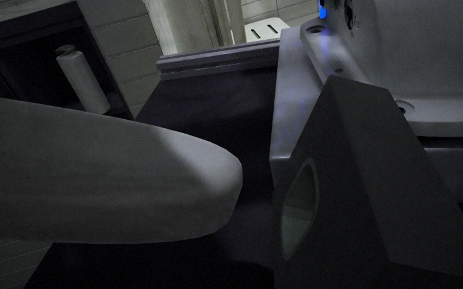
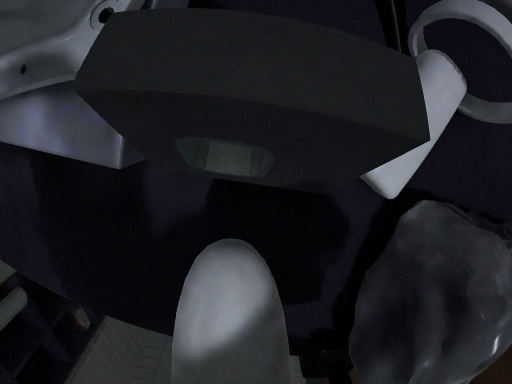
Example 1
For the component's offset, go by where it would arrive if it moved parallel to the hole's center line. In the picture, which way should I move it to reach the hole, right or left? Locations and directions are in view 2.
left
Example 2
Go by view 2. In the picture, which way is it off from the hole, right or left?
right
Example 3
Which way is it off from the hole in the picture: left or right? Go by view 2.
Right
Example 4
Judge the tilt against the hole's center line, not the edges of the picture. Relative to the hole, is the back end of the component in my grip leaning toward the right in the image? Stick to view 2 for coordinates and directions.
Yes
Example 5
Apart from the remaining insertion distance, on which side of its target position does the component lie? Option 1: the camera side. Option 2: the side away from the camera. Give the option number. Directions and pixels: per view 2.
1
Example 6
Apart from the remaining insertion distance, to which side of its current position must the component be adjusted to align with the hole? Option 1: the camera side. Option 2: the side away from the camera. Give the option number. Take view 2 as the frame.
2
